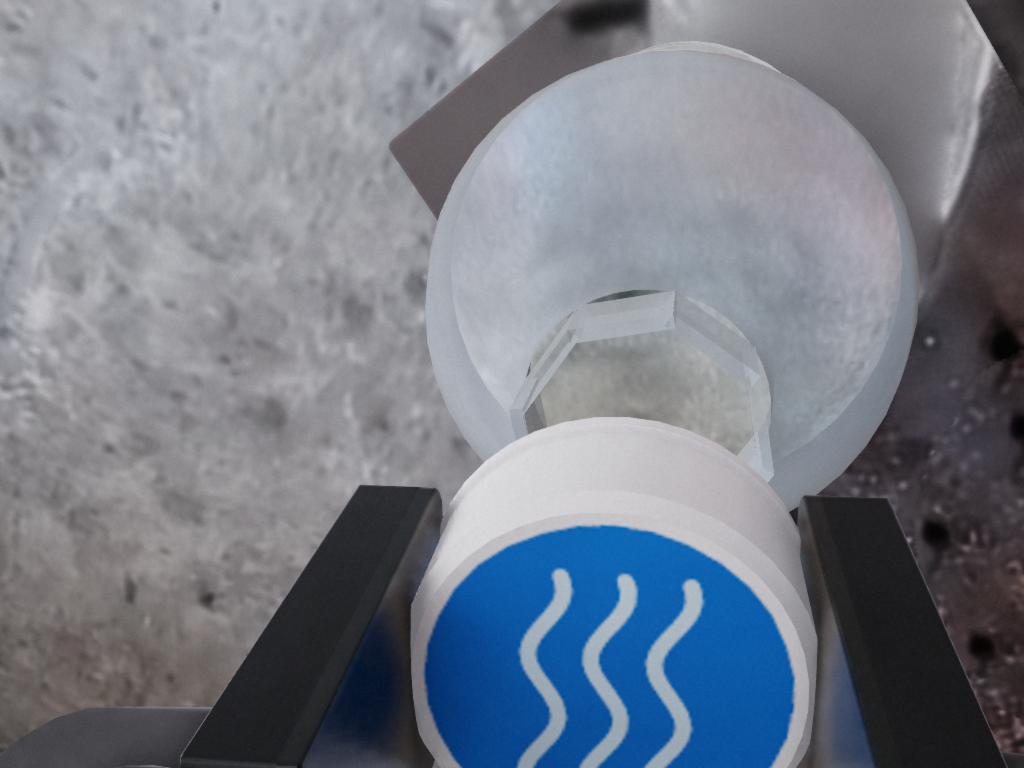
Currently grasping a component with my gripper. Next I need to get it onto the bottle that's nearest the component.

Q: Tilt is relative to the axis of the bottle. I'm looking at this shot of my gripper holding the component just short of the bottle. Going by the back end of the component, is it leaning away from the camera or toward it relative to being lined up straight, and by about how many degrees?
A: Away from the camera, 2°
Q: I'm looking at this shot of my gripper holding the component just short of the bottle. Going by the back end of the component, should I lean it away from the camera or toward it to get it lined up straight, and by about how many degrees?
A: Toward the camera, 2°
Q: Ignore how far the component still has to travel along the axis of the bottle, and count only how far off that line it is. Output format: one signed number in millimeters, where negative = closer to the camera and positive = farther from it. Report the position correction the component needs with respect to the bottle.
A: -6.8
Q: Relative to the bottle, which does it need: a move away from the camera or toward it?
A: toward
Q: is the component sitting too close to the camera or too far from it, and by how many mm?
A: too far from the camera, 6.8 mm
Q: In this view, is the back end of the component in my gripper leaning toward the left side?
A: No
